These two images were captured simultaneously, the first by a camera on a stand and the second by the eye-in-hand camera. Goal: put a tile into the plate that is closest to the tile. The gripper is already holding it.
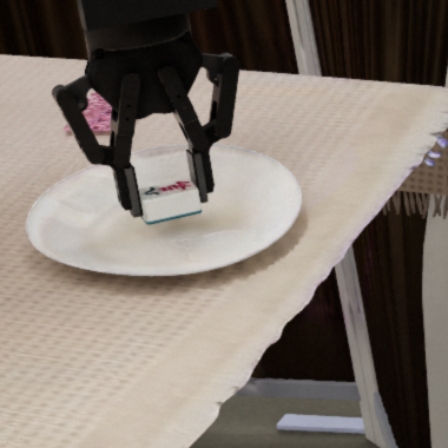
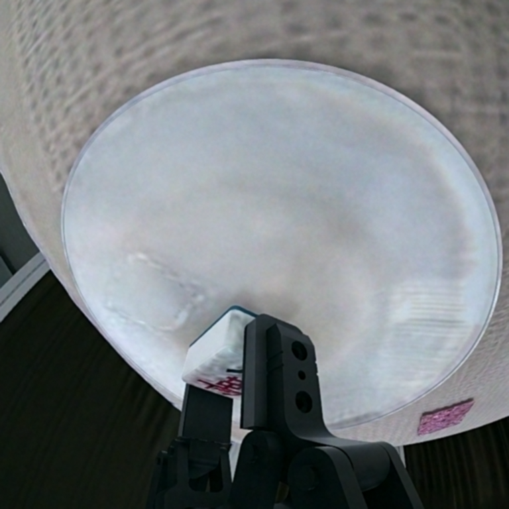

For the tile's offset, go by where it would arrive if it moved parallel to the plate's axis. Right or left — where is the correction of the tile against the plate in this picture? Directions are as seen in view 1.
Left
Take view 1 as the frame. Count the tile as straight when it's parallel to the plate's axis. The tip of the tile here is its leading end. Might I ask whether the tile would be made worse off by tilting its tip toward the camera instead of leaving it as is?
Yes
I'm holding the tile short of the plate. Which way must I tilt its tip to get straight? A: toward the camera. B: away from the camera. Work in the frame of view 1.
B
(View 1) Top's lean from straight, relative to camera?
7° away from the camera.
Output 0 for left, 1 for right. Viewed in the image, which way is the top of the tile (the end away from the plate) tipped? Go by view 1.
0
